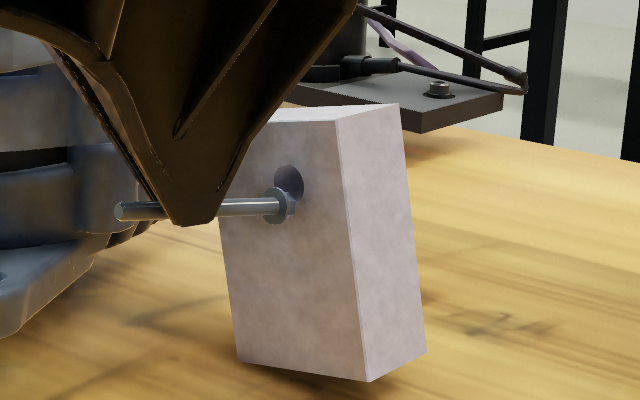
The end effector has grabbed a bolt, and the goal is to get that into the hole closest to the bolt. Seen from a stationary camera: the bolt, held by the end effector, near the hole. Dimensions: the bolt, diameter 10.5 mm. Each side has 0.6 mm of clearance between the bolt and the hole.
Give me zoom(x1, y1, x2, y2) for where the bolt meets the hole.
zoom(200, 140, 370, 310)
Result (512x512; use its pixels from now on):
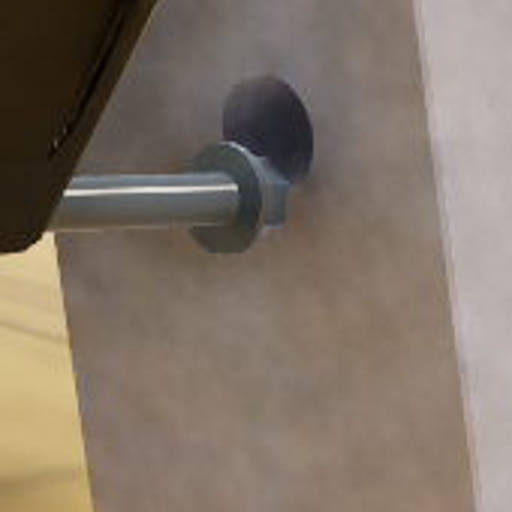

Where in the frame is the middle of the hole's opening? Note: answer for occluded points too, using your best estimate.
(267, 133)

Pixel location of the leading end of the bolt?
(265, 197)

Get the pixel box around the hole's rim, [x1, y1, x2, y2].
[221, 72, 313, 194]

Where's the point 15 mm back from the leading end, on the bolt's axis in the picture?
(151, 201)

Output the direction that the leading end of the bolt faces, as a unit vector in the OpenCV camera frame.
[0.67, -0.02, 0.74]

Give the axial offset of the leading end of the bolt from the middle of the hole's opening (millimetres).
3

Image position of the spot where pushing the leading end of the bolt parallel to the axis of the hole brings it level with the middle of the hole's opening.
(286, 190)

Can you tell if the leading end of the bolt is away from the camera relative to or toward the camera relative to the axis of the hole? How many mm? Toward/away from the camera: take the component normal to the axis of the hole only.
0 mm

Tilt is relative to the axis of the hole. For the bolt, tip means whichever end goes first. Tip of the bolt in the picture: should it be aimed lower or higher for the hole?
higher
